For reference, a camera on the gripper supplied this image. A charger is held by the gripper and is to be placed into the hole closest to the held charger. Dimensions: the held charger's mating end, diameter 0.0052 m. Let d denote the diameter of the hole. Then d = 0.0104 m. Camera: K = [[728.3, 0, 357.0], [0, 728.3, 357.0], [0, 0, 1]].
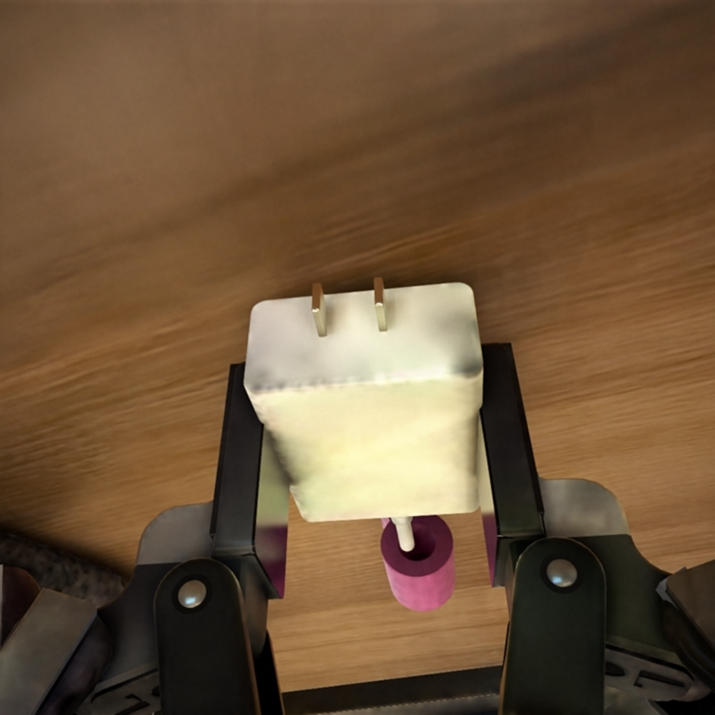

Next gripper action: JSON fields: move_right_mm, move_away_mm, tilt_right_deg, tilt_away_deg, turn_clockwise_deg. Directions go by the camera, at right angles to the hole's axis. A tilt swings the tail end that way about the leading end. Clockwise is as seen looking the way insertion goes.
{"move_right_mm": 2.5, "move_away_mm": 2.3, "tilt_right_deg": 0, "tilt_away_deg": 0, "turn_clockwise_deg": 0}

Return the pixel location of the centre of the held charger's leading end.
(407, 544)

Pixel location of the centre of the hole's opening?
(416, 542)

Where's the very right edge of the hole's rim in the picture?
(435, 538)

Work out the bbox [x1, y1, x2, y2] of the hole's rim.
[397, 523, 436, 560]

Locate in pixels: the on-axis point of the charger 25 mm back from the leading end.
(399, 500)

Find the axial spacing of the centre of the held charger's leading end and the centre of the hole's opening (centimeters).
0.48

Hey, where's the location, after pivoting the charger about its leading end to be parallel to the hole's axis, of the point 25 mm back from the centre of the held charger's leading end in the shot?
(398, 500)
